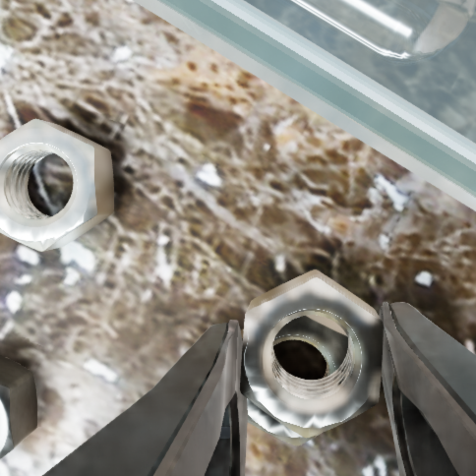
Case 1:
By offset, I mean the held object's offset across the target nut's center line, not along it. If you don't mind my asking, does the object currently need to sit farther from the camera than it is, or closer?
farther
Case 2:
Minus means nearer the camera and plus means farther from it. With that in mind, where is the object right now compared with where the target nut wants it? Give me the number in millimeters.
-8 mm
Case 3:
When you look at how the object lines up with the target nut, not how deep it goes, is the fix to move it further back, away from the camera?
Yes
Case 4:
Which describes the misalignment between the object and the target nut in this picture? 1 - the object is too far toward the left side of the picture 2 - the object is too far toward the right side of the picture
2
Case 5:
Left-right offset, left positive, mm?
-3 mm
